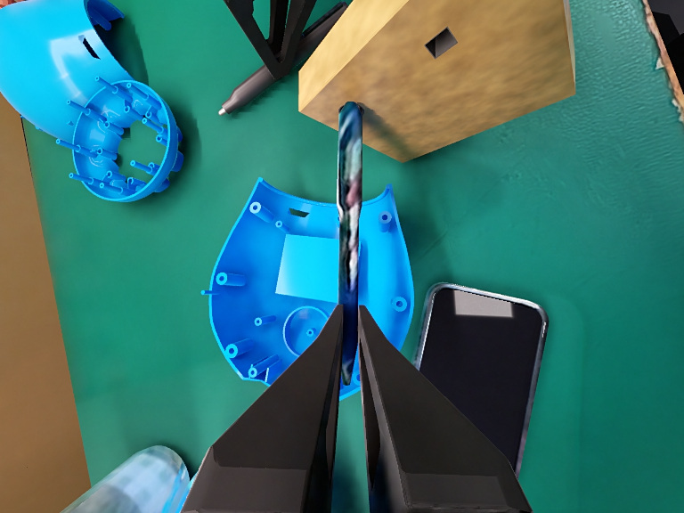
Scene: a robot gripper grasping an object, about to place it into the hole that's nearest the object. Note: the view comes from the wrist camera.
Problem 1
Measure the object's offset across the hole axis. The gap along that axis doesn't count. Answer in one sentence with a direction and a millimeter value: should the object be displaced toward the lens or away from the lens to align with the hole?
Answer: It should be displaced 8 mm away from the lens.

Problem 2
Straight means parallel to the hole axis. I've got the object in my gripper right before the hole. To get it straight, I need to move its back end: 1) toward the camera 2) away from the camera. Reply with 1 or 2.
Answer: 1
